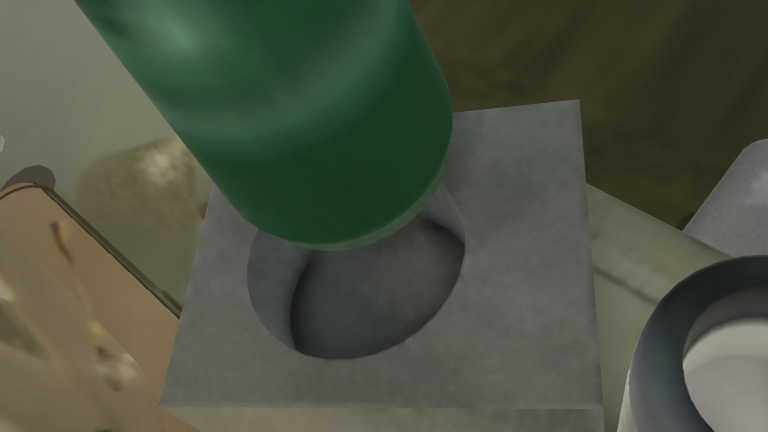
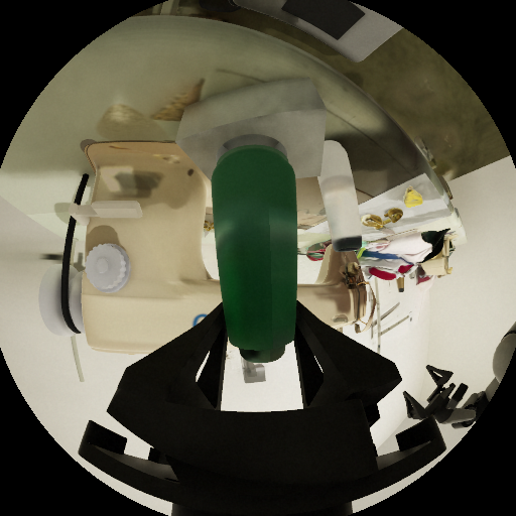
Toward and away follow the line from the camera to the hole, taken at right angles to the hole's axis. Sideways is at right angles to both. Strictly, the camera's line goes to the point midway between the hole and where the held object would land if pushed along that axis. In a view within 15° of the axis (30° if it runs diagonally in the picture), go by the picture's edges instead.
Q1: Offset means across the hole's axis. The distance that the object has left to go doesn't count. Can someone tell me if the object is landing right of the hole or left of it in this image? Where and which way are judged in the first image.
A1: It's landing right of it.
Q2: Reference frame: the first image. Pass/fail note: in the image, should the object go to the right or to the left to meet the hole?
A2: To the left
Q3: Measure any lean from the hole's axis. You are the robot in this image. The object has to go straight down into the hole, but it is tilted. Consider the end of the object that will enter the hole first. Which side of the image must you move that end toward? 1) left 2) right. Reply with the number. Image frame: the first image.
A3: 1
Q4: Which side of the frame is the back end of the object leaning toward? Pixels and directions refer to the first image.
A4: Left
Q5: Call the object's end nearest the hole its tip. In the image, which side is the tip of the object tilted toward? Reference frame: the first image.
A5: Right
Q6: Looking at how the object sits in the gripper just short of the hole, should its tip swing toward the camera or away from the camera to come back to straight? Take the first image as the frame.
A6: Its tip should swing 2° toward the camera.
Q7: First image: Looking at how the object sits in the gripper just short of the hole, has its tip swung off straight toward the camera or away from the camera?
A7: Its tip has swung 2° away from the camera.
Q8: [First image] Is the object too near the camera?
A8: No
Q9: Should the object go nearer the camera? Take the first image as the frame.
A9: Yes
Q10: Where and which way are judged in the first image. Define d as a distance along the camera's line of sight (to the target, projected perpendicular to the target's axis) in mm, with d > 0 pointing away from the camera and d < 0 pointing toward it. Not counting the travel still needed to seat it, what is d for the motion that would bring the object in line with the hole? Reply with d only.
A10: -10.5
